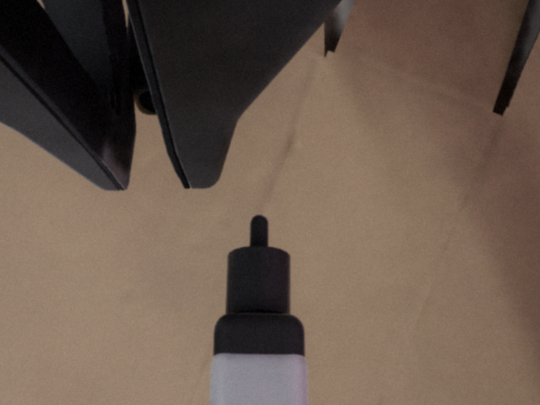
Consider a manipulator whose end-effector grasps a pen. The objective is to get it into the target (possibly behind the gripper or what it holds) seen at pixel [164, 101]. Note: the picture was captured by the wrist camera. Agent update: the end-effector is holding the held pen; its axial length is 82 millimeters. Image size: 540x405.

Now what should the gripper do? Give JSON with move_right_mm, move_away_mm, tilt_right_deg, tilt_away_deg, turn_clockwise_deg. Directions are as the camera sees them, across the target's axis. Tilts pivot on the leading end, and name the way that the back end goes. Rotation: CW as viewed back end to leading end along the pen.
{"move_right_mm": -16.4, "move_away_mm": 14.4, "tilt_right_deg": 0, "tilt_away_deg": 10, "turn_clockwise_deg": 0}

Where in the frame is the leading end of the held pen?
(259,215)

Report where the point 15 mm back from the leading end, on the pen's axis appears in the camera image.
(258,309)

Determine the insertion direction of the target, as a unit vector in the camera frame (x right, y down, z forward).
[0.03, -0.98, 0.21]

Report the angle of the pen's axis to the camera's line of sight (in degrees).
67°

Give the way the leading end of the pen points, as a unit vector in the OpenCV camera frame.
[0.02, -0.93, 0.37]

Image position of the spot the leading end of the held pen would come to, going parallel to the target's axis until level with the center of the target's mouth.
(262,72)

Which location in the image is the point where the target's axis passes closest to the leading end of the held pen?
(157,231)

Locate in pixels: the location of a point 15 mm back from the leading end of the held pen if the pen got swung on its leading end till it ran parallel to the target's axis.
(257,313)

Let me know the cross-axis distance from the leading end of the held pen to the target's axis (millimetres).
21.8 mm
